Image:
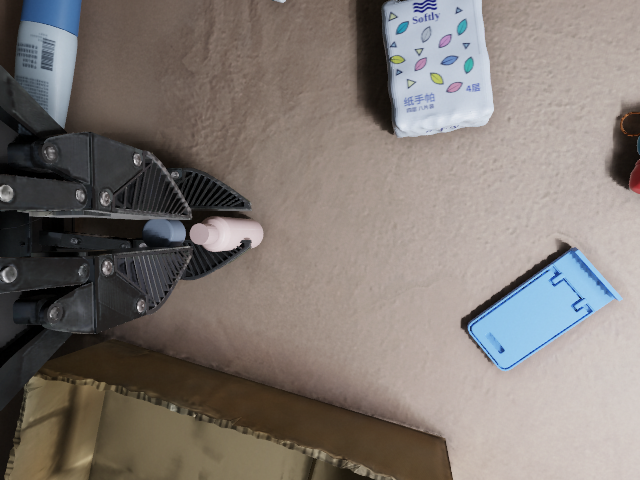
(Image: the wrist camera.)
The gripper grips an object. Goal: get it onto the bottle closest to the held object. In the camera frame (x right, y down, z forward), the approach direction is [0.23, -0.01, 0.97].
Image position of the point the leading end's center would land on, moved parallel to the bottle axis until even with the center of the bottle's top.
(195, 233)

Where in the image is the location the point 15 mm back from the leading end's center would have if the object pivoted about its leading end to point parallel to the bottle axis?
(152, 233)

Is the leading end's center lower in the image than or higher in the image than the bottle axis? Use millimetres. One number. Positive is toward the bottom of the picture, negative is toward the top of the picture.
-0.3

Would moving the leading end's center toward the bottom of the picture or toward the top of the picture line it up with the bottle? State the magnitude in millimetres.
Down, 0.3 mm

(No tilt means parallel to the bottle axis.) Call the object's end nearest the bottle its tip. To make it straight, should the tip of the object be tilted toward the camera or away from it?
The tip should be tilted 9° toward the camera.

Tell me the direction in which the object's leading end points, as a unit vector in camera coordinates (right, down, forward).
[0.08, -0.02, 1.00]

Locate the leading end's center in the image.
(171, 233)

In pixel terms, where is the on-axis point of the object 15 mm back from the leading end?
(157, 233)

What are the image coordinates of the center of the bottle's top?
(199, 234)

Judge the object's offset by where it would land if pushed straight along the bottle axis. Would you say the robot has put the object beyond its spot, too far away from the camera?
Yes
